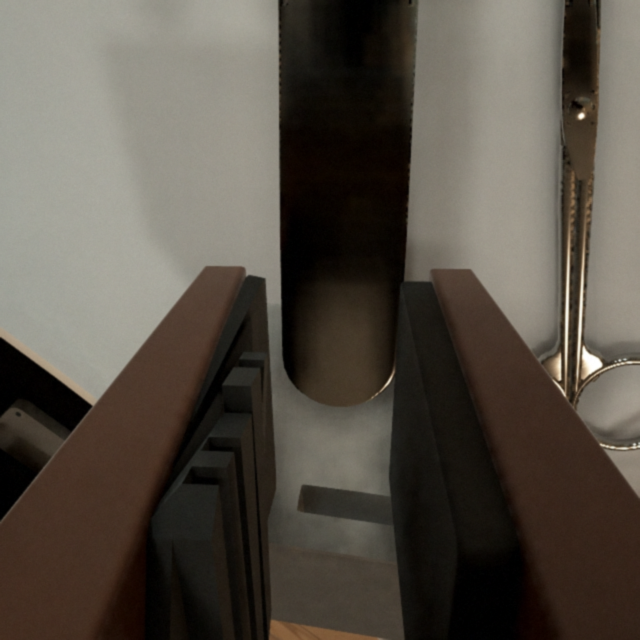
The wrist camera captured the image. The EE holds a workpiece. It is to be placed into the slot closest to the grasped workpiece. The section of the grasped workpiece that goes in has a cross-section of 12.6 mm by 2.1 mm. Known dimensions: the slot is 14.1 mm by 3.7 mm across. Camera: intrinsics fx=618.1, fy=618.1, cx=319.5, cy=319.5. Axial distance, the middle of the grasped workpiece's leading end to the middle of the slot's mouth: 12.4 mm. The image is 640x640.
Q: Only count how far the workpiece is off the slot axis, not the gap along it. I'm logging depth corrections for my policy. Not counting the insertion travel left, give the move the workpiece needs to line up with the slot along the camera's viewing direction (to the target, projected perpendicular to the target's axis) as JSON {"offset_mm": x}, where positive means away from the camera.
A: {"offset_mm": -6.7}
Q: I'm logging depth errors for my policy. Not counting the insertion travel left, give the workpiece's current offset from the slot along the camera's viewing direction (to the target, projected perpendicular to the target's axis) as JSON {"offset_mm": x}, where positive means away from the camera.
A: {"offset_mm": 6.7}
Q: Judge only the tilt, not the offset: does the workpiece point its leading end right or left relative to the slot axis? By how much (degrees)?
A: 0 degrees
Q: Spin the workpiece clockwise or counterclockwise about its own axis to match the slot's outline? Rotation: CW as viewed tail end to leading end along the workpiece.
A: clockwise
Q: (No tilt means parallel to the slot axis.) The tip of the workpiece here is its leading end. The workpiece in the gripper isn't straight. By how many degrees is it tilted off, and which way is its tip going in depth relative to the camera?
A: 24°, tip toward the camera
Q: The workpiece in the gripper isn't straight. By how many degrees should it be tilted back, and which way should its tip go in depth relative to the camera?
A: 24°, tip away from the camera
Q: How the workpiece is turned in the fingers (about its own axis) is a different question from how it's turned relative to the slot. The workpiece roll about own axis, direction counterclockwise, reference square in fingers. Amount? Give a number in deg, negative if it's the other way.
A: -1
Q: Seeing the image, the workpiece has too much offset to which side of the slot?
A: The left
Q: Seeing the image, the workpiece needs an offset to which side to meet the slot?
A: The right
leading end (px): (339, 401)
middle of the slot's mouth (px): (356, 505)
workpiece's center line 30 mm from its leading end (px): (345, 124)
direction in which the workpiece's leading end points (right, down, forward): [0.00, 0.90, 0.43]
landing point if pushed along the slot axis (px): (339, 455)
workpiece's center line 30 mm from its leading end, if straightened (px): (340, 183)
